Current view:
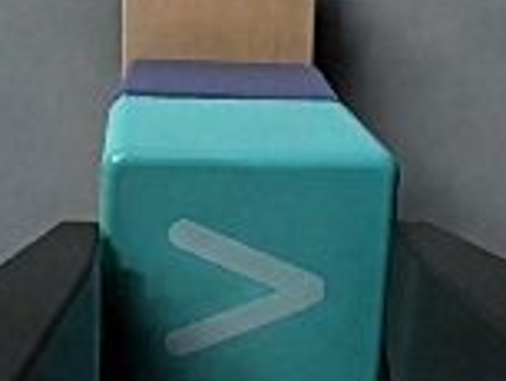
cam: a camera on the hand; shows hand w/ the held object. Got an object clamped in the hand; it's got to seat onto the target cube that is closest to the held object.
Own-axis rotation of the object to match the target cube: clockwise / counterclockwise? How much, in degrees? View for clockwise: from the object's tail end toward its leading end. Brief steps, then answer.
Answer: Across its leading end, its midline runs from [107, 209] to [340, 212]
Matched to the target cube, that would run from [107, 208] to [340, 213]
So it's rolled about 0°
=> 0°

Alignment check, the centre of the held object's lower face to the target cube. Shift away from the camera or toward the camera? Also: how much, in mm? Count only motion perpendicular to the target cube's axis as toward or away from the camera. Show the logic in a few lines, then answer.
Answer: Leading end at [225, 212], target cube at [224, 207]
Gap along the axis ≈ 3.0 mm
Pushed straight on, it lands at [224, 205]
Its miss has a component of 2.5 px toward the camera
Scale that way ≈ 7.5 px/mm
Offset = 2.5 / 7.5 = 0.3 mm
=> away, 0.3 mm

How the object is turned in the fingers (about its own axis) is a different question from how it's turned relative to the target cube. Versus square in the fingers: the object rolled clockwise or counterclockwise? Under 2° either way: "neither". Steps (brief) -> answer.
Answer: Across its leading end, its midline runs from [107, 209] to [340, 212]
Square in the fingers, that would run from [107, 211] to [340, 211]
So it's rolled about 1° clockwise
=> neither

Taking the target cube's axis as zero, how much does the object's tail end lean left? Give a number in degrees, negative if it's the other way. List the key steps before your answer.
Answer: Leading end at [225, 212]
20 mm back along its center line: [239, 265]
If it were straight, that would be at [229, 265]
The difference has a component of 10.0 px right
At about 9.41 px/mm, that's 10.0 / 9.41 = 1.1 mm
Its tail end leans asin(1.1 / 20) = 3° that way, so its leading end points left
=> -3
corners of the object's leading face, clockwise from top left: [110, 94], [347, 99], [332, 319], [105, 317]
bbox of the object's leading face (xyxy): [105, 94, 347, 319]
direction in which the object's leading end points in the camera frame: [0.00, -0.05, 1.00]
